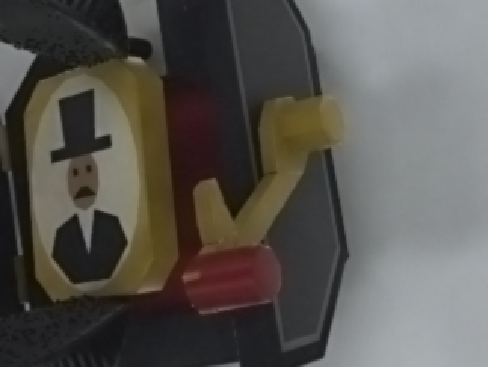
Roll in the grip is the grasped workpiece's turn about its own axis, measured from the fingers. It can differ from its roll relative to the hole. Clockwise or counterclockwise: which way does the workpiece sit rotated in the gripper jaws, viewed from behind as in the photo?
Counterclockwise
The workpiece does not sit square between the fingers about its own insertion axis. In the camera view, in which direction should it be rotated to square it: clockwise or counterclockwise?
Clockwise
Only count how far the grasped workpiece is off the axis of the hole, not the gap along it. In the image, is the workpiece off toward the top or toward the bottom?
Top
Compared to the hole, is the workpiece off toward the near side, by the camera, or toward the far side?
Toward the far side, 2.5 mm.
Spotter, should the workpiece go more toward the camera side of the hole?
Yes
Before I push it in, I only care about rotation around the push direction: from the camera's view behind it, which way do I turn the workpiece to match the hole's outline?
Counterclockwise
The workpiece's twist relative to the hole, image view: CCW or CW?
CW
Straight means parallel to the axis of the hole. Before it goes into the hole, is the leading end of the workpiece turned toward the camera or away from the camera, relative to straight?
toward
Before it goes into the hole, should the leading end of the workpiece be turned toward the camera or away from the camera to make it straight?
away
